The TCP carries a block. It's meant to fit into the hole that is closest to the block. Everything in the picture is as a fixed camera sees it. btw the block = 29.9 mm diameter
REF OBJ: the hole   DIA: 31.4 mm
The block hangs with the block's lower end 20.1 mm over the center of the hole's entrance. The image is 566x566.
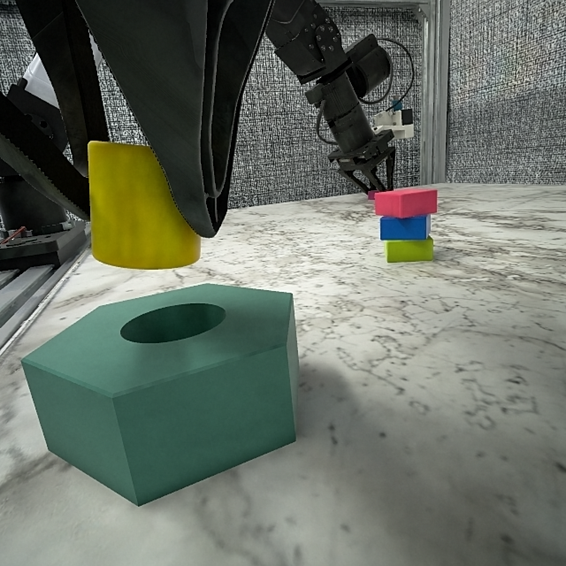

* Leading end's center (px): x=148, y=257
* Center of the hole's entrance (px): x=174, y=320
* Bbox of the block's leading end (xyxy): [92, 246, 200, 270]
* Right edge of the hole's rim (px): x=225, y=310
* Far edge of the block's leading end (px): x=147, y=246
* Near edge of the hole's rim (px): x=179, y=339
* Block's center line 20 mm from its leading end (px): x=148, y=187
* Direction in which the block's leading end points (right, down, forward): [-0.10, 0.95, 0.28]
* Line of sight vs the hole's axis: 70°
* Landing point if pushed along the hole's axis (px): x=160, y=320
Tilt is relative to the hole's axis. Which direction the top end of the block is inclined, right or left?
It is inclined to the right.
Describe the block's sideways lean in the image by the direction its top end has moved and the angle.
Right, 10°
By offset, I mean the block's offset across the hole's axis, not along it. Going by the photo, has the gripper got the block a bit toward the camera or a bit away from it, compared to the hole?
A bit away from the camera, 2.7 mm.
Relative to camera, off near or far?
Far
